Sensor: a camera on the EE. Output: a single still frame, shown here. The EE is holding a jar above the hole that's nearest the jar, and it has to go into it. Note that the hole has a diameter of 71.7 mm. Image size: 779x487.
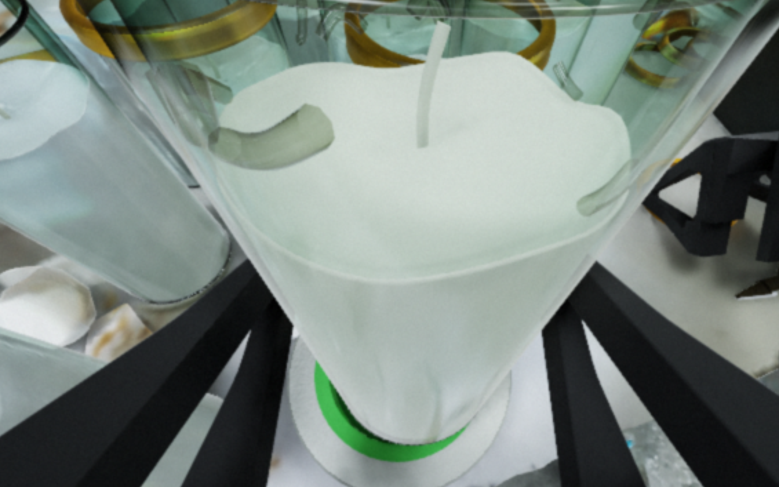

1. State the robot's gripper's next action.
Swing the jar's top 6 deg toward the bottom of the picture, pivoting on its leading end. Shift the jar 7 mm to the left and 2 mm toward the top of the picture. Then guide it straight in.
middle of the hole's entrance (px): (400, 363)
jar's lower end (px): (414, 360)
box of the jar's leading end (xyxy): [338, 295, 490, 445]
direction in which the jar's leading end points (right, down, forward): [-0.03, 0.57, 0.82]
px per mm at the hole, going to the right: 2.0

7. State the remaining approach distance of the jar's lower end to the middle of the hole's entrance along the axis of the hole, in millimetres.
Hard to tell when looking along the axis: about 9 to 27 mm. A side view would help.
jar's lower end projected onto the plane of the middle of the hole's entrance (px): (414, 367)
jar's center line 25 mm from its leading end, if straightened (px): (414, 345)
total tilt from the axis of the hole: 6 deg
